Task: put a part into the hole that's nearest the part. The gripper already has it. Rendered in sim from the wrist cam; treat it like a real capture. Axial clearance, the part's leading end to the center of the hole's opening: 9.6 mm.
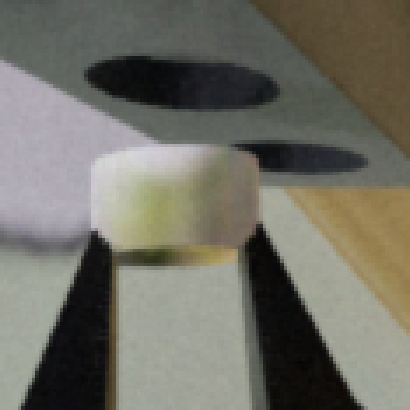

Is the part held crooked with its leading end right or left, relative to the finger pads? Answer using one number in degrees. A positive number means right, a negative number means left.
0

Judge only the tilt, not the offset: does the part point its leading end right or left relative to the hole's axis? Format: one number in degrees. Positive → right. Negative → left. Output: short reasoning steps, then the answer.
Leading end at [175, 164]
10 mm back along its center line: [178, 250]
If it were straight, that would be at [167, 250]
The difference has a component of 10.5 px right
At about 8.7 px/mm, that's 10.5 / 8.7 = 1.2 mm
Its back end leans asin(1.2 / 10) = 7° that way, so its leading end points left
Answer: -7

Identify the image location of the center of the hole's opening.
[182, 85]

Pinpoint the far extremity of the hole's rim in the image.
[180, 109]

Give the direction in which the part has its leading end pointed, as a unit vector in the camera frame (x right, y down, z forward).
[-0.04, -0.94, 0.35]

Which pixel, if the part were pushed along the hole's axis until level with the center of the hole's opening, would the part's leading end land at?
[181, 86]

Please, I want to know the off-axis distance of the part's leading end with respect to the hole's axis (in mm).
0.4
